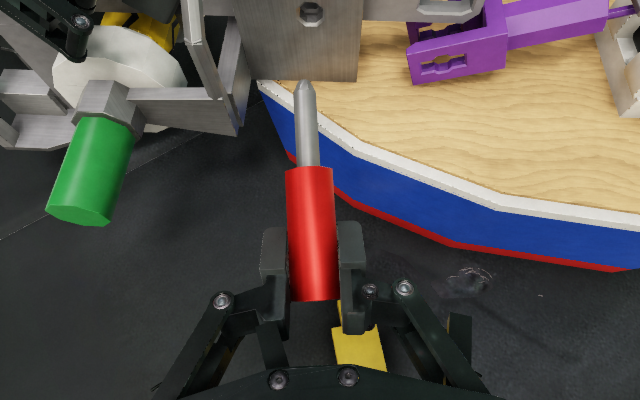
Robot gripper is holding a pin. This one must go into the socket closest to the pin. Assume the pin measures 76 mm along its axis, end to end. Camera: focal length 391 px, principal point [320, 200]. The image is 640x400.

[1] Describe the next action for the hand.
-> Tilt the pin's tail end 8° left and 13° toward the camera, pivoting on its leading end. Move the pin 2.3 mm toward the camera. Then guide it straight in.
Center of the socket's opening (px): [310, 14]
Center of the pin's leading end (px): [304, 81]
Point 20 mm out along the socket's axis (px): [306, 53]
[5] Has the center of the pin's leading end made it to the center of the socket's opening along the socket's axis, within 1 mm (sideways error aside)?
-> No
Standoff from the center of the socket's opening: 30.9 mm
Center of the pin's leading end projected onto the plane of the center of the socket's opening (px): [310, 19]
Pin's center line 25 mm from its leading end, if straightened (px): [297, 140]
